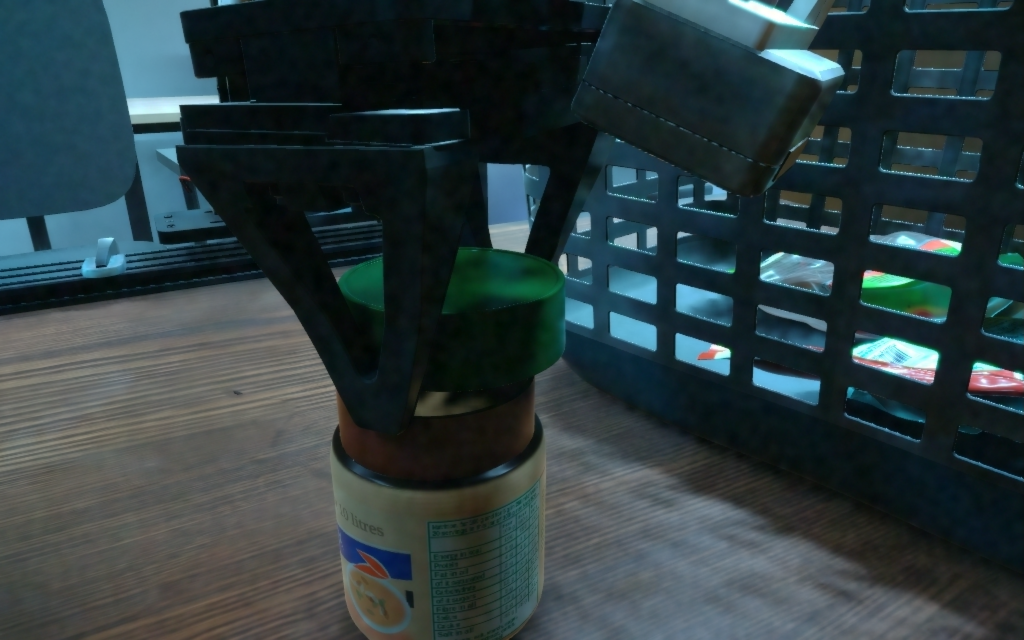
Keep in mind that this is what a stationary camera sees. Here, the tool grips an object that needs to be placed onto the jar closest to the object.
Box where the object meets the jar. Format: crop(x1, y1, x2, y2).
crop(240, 170, 710, 640)
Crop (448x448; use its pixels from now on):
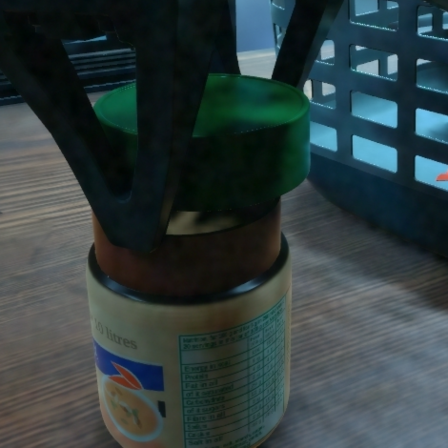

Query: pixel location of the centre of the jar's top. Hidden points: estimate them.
[187, 190]

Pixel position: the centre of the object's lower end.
[204, 164]

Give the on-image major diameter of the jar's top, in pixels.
190

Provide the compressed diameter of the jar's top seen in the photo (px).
82

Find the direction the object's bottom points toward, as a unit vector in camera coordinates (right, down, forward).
[0.01, 0.93, 0.36]

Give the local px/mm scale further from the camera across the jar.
1.4

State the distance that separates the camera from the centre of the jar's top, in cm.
21.2 cm

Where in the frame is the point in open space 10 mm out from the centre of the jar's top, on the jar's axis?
[186, 161]

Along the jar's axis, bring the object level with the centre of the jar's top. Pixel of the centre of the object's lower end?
[205, 186]

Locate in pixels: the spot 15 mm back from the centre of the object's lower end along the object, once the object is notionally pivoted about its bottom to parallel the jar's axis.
[203, 119]

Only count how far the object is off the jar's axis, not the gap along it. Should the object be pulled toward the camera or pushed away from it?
pulled

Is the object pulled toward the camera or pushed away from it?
pushed

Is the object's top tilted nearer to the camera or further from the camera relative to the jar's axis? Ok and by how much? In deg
1° further

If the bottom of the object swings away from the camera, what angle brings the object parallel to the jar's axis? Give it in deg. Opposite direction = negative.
1
